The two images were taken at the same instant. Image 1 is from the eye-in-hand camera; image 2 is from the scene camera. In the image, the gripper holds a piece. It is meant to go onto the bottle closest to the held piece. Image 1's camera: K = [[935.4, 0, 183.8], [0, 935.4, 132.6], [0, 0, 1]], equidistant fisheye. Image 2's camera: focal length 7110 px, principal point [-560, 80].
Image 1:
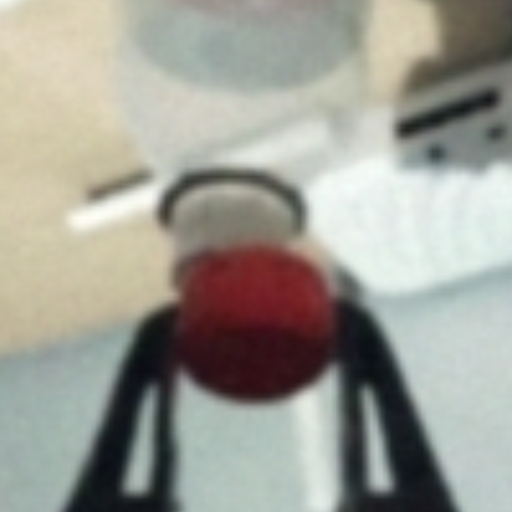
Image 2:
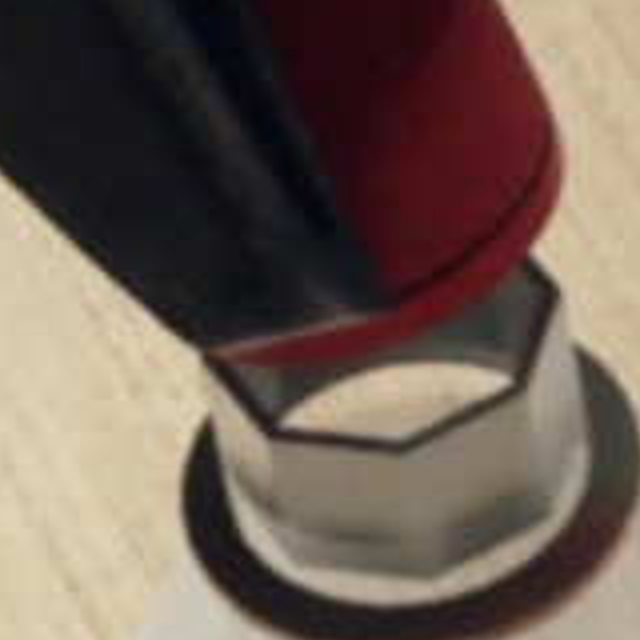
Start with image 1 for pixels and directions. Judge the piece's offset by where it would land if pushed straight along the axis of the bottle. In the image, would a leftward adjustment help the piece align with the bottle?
Yes
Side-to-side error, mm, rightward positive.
5 mm
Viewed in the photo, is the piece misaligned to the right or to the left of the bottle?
Right
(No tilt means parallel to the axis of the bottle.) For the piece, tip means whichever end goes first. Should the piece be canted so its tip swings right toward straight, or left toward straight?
Right
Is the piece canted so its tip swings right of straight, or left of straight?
Left
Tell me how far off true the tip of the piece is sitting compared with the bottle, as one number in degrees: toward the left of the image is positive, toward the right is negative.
3°
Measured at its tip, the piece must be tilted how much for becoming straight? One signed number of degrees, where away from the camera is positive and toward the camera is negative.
-12°
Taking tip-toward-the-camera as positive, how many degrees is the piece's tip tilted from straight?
-12 degrees
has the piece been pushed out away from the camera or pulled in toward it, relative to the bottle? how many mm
pulled in toward the camera, 2 mm
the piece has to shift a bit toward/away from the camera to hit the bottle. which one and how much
away, 2 mm
